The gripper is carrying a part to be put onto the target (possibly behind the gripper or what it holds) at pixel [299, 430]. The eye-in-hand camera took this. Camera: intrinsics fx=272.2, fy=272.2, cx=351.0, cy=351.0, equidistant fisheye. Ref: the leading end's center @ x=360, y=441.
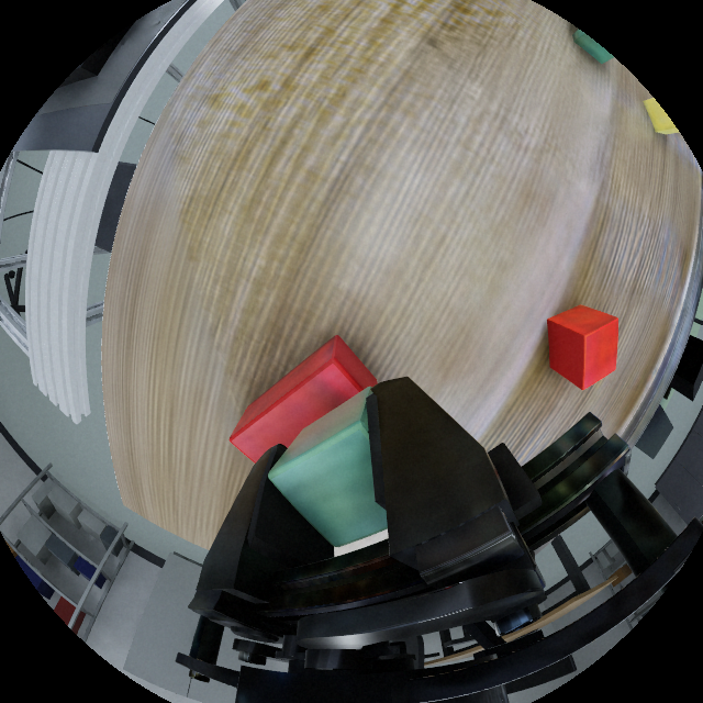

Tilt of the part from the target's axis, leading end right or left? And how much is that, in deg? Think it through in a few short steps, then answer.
Leading end at x=360, y=441
30 mm back along its center line: x=346, y=496
If it were straight, that would be at x=365, y=515
The difference has a component of 22.5 px left
At about 4.13 px/mm, that's 22.5 / 4.13 = 5.4 mm
Its back end leans asin(5.4 / 30) = 10° that way, so its leading end points right
Final answer: 10° right
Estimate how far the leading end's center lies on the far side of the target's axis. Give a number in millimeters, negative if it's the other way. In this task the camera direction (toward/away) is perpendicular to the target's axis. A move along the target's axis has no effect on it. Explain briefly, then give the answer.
Leading end at x=360, y=441, target at x=299, y=430
Gap along the axis ≈ 13.0 mm
Pushed straight on, it lands at x=359, y=420
Its miss has a component of 17.2 px closer to the camera
Scale that way ≈ 2.12 px/mm
Offset = 17.2 / 2.12 = 8.1 mm
Final answer: -8.1
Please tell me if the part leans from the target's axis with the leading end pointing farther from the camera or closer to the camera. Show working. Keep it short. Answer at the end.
If it were straight, the part would be seen about 39° from end-on
It's seen about 27° from end-on
Its back end leans 39 - 27 = 12° closer to the camera, so its leading end points farther from the camera
Final answer: Farther
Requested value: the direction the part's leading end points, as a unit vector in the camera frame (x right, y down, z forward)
[0.14, -0.13, 0.98]
